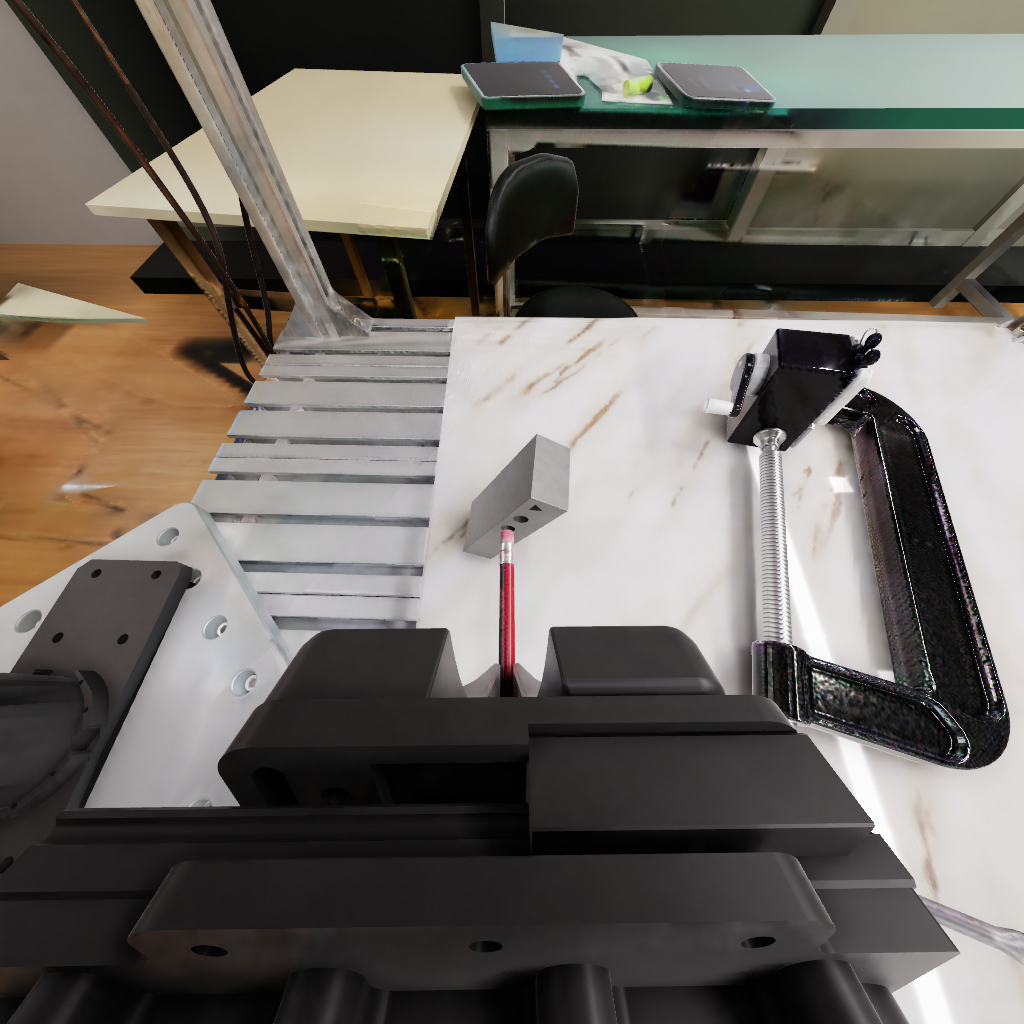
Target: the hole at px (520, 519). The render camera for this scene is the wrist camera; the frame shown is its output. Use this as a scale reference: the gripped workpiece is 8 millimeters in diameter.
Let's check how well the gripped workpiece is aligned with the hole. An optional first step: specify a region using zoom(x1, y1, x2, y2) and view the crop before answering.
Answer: zoom(450, 480, 570, 600)
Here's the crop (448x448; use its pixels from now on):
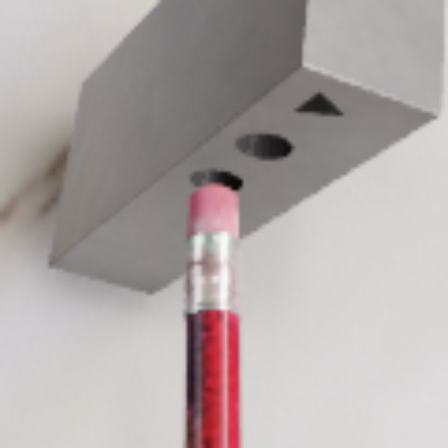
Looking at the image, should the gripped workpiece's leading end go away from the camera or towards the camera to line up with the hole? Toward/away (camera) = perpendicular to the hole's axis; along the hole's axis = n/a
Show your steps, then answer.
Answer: Leading end at (213, 193), hole at (264, 146)
Gap along the axis ≈ 10.8 mm
Pushed straight in, it lands at (221, 127)
Its miss has a component of 14.0 px towards the camera
Scale that way ≈ 3.01 px/mm
Offset = 14.0 / 3.01 = 4.7 mm
Answer: away
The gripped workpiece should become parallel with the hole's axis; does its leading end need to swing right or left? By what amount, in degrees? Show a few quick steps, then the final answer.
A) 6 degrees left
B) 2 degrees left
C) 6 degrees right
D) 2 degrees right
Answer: Leading end at (213, 193)
30 mm back along its center line: (213, 394)
If it were straight, that would be at (188, 396)
The difference has a component of 24.3 px right
At about 7.49 px/mm, that's 24.3 / 7.49 = 3.2 mm
Its back end leans asin(3.2 / 30) = 6° that way, so its leading end points left
Answer: C
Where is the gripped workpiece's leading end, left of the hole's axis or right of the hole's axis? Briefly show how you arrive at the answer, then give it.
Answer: Leading end at (213, 193), hole at (264, 146)
Gap along the axis ≈ 10.8 mm
Pushed straight in, it lands at (221, 127)
Its miss has a component of 44.7 px left
Scale that way ≈ 6.66 px/mm
Offset = 44.7 / 6.66 = 6.7 mm
Answer: left
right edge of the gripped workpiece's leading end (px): (238, 194)
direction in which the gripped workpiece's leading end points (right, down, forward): [-0.01, -0.86, 0.50]
